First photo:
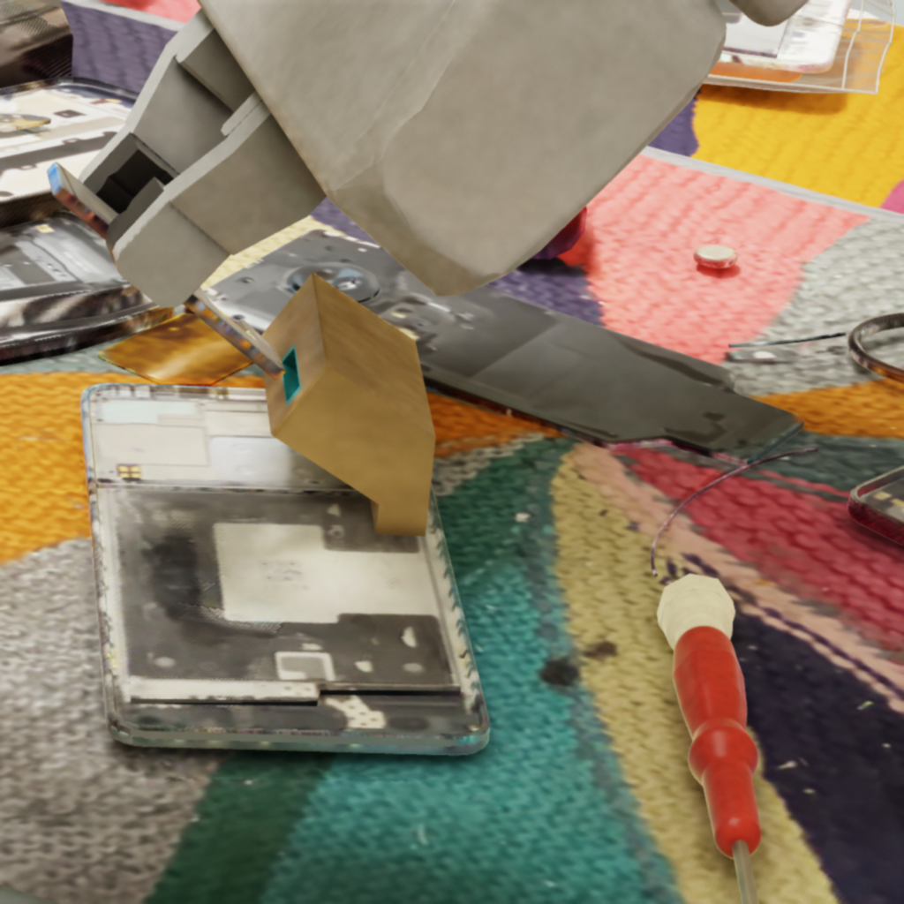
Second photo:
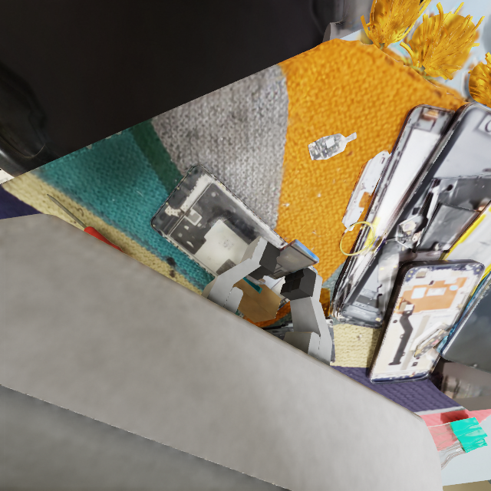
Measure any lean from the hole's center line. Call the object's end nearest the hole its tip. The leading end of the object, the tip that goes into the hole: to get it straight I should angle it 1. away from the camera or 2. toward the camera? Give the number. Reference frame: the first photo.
2
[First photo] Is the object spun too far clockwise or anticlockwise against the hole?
anticlockwise
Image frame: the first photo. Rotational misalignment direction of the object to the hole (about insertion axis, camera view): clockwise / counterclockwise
counterclockwise
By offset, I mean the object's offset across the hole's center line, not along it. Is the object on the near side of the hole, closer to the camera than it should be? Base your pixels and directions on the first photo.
Yes
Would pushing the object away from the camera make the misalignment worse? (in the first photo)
No
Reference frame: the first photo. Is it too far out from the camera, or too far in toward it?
Too far in toward the camera, 4.7 mm.
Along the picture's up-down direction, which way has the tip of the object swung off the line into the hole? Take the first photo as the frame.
Downward
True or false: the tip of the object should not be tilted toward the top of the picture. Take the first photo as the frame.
False
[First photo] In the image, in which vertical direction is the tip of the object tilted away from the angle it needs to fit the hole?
Down
